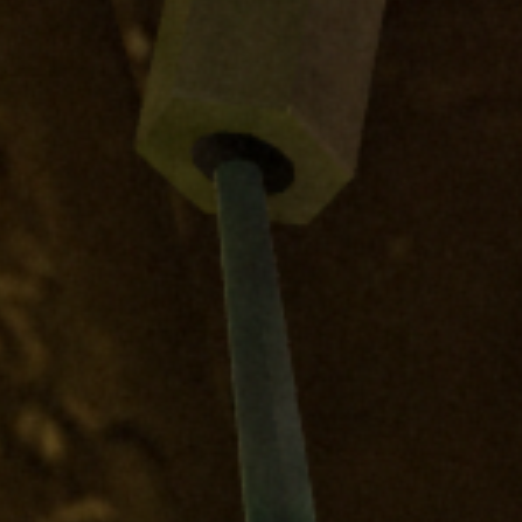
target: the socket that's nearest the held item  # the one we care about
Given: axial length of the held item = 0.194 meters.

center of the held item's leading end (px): [237, 172]
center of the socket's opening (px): [243, 164]
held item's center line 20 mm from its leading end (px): [268, 420]
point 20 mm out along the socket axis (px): [197, 400]
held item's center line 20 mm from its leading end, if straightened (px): [190, 414]
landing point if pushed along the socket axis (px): [242, 148]
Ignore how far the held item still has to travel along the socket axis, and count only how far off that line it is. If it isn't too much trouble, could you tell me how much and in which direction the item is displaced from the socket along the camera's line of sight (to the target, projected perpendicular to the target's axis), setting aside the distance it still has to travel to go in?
2.1 mm toward the camera
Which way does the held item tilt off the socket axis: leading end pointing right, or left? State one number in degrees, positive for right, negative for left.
-16
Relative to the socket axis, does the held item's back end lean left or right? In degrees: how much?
right, 16 degrees
